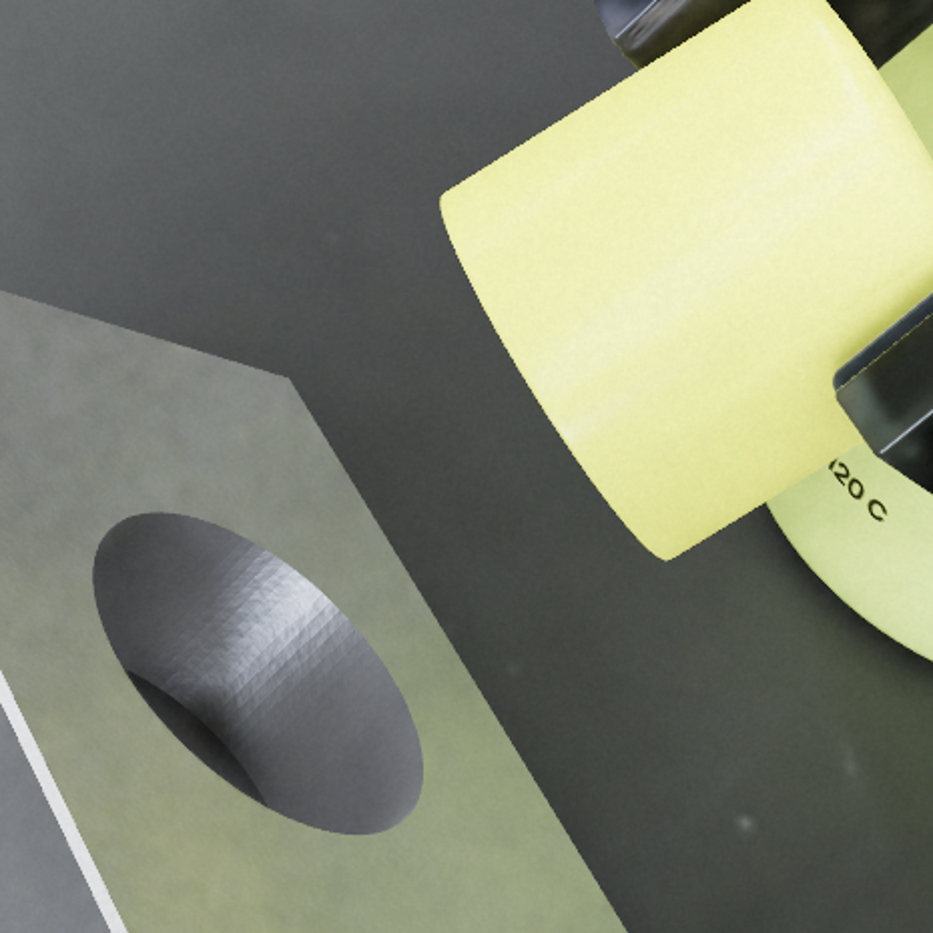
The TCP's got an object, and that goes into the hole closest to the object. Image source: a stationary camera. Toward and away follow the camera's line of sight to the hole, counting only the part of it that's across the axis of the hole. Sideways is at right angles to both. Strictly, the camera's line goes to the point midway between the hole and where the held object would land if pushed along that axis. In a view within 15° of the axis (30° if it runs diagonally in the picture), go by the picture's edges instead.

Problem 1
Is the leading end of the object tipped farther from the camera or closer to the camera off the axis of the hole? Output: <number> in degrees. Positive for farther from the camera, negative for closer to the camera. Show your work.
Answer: If it were straight, the object would be seen about 74° from end-on
It's seen about 83° from end-on
Its rear end leans 83 - 74 = 9° farther from the camera, so its leading end points closer to the camera
Answer: -9
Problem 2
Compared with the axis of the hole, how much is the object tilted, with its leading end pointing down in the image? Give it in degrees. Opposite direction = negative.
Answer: -12
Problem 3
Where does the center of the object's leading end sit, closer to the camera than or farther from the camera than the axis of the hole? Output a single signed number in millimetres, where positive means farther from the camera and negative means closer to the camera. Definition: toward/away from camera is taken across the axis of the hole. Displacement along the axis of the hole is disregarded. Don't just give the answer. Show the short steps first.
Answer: Leading end at (558, 379), hole at (268, 668)
Gap along the axis ≈ 34.3 mm
Pushed straight in, it lands at (257, 672)
Its miss has a component of 10.9 px closer to the camera
Scale that way ≈ 6.36 px/mm
Offset = 10.9 / 6.36 = 1.7 mm
Answer: -1.7
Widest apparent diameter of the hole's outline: 412 px
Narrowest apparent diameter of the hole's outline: 205 px
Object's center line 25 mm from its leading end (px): (855, 195)
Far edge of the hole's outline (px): (333, 603)
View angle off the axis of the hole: 61°
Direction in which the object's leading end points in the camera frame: [-0.85, 0.51, 0.11]
